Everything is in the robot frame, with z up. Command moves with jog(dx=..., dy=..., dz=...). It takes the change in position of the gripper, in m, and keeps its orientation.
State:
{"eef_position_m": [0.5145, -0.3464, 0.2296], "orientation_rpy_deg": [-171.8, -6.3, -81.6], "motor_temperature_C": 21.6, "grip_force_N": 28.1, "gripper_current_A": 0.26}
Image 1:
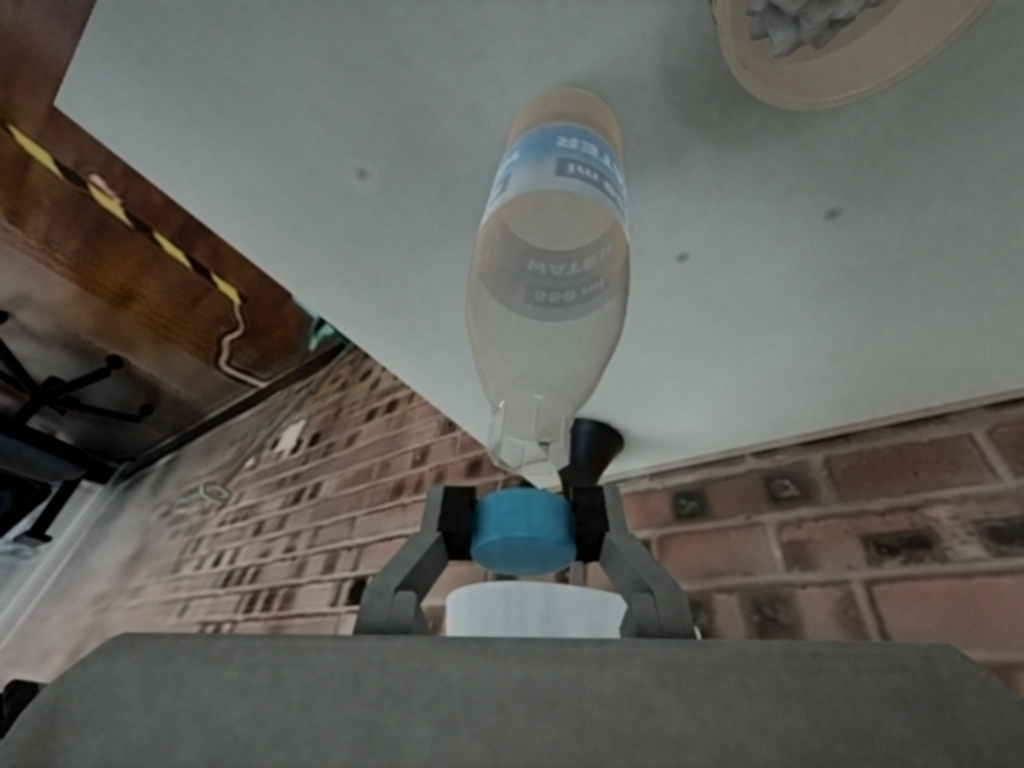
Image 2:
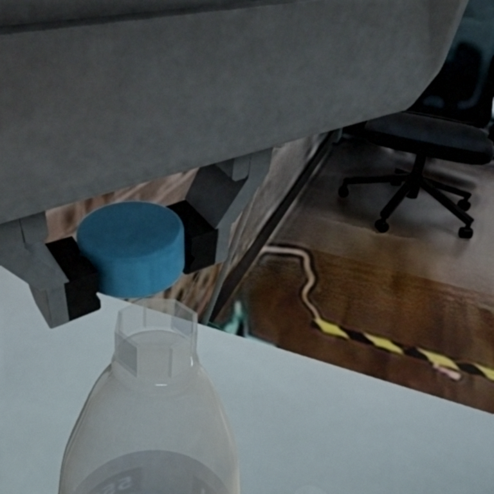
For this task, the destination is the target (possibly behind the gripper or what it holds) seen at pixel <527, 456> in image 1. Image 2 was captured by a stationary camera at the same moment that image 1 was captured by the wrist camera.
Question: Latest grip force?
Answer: 28.1 N

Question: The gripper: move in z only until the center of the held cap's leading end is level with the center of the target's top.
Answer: jog(dx=0.0000, dy=0.0000, dz=-0.0104)
